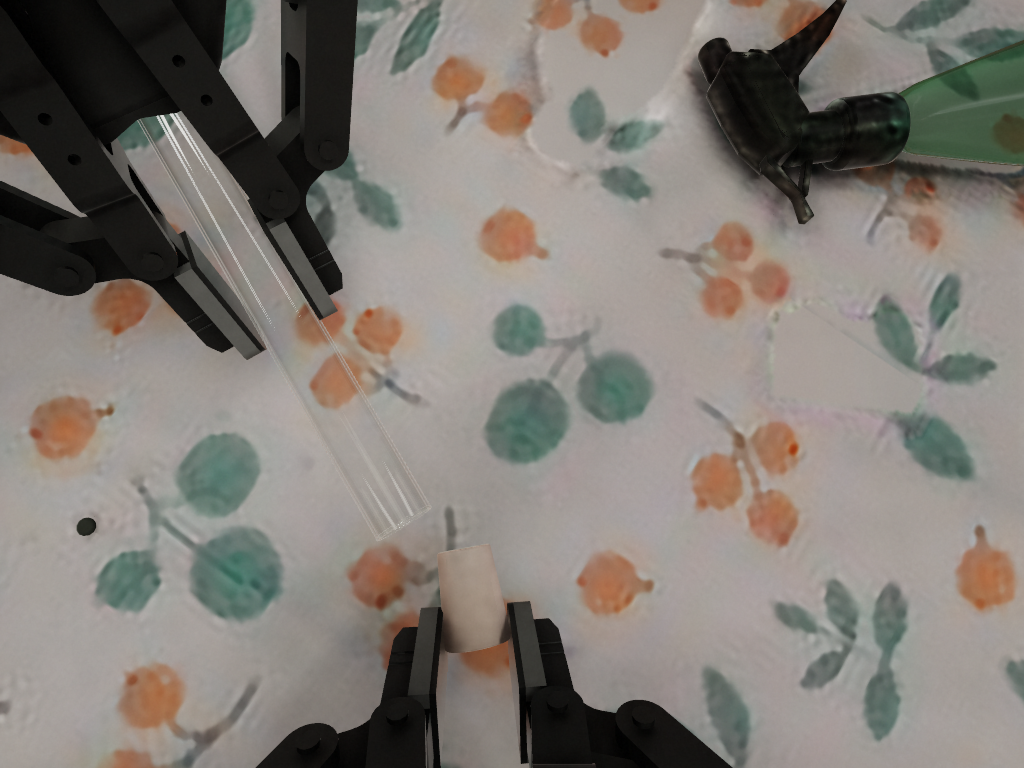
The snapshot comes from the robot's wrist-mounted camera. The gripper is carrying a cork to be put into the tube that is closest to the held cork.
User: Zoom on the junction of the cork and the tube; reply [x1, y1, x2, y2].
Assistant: [340, 430, 620, 710]
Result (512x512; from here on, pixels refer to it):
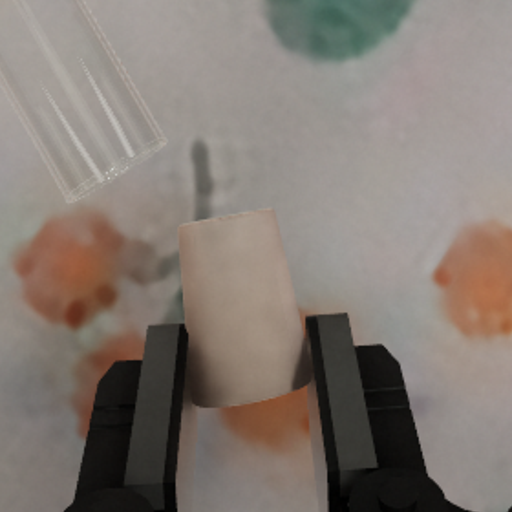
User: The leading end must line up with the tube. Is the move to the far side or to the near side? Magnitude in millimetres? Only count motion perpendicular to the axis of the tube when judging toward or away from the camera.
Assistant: Can't tell exactly from this view: probably between 1.0 mm to the far side and 23.0 mm to the far side. I'd look again from closer, or from another side.
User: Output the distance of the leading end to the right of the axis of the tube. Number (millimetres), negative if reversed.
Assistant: +11.4
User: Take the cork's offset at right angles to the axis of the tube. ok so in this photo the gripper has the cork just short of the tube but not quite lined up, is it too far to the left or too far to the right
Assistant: too far to the right
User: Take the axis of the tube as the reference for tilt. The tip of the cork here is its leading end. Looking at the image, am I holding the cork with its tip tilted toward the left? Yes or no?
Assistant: No
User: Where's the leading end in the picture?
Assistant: [225, 216]
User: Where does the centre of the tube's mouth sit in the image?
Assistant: [118, 172]
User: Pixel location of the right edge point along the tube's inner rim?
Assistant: [163, 145]
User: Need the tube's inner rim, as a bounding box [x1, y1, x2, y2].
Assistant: [74, 145, 162, 200]
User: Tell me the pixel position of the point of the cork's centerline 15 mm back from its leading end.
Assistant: [241, 312]
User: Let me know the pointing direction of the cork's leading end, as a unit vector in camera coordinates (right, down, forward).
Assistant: [-0.18, -0.96, 0.23]
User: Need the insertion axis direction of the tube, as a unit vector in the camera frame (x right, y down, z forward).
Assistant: [-0.53, -0.83, 0.16]
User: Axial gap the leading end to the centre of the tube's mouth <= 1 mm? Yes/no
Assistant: No
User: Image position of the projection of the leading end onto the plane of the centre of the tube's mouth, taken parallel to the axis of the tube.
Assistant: [176, 132]
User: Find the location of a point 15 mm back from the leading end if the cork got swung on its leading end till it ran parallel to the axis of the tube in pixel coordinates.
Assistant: [274, 298]
